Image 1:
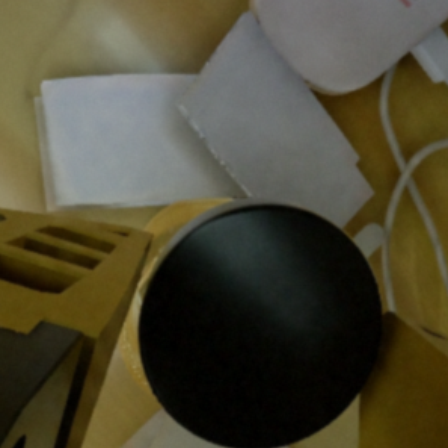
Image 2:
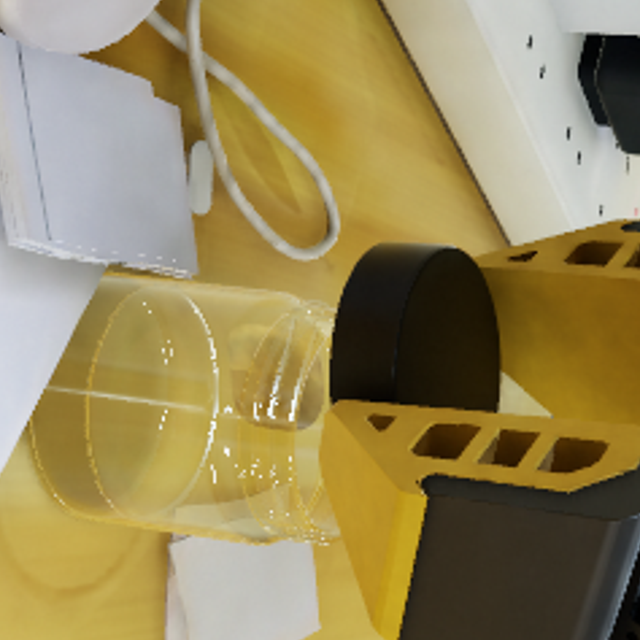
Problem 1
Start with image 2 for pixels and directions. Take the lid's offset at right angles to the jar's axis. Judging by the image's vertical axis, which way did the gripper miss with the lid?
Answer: Up
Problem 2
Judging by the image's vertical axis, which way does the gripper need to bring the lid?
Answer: Down
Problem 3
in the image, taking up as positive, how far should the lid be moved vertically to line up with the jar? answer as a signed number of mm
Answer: -11.5 mm
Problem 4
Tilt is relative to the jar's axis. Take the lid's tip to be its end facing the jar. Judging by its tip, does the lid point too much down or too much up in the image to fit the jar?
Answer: down
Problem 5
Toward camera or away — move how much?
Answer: 1.0 mm away from the camera.
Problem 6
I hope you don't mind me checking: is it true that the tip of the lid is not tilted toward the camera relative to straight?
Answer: Yes
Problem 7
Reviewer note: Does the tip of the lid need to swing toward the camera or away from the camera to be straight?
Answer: The tip needs to swing 2° toward the camera.
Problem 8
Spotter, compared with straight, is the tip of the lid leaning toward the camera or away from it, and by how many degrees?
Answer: Away from the camera, 2°
